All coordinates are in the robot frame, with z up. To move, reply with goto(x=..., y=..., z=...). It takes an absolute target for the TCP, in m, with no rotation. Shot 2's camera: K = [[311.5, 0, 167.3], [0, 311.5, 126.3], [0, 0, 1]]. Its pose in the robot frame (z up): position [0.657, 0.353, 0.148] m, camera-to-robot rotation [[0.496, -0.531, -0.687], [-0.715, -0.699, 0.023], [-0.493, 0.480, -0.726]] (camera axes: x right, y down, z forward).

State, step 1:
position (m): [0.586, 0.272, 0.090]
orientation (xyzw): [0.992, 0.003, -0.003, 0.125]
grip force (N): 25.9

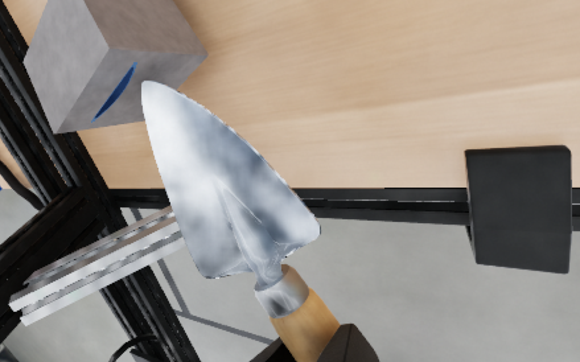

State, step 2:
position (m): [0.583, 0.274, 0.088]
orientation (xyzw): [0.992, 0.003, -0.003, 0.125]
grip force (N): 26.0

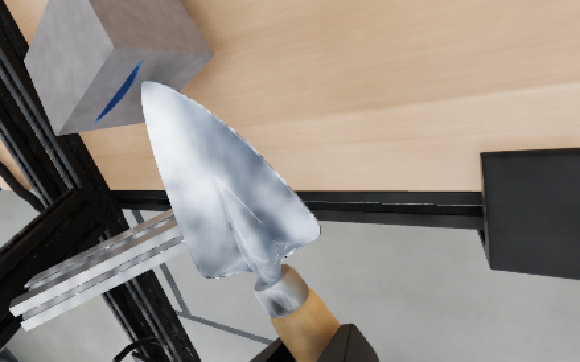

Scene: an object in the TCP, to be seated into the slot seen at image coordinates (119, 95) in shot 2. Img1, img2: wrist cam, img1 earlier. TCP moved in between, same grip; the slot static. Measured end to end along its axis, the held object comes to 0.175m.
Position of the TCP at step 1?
[0.586, 0.272, 0.090]
